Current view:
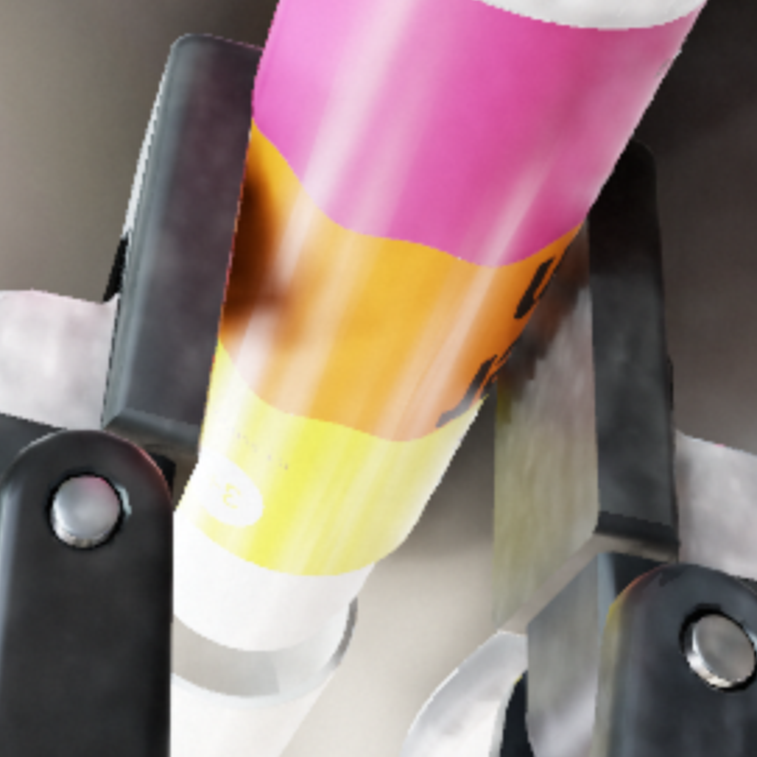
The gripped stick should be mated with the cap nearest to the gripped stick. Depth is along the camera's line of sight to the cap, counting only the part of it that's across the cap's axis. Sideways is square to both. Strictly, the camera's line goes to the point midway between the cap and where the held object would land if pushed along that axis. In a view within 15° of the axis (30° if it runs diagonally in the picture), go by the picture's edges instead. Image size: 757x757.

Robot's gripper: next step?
It's lined up and straight, so guide it straight in.
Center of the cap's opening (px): [232, 575]
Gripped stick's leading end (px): [244, 550]
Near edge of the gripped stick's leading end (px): [201, 637]
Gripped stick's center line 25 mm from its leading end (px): [300, 419]
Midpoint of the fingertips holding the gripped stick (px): [391, 151]
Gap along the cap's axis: 5.6 mm
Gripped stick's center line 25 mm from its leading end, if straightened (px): [306, 422]
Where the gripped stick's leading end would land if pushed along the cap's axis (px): [232, 575]
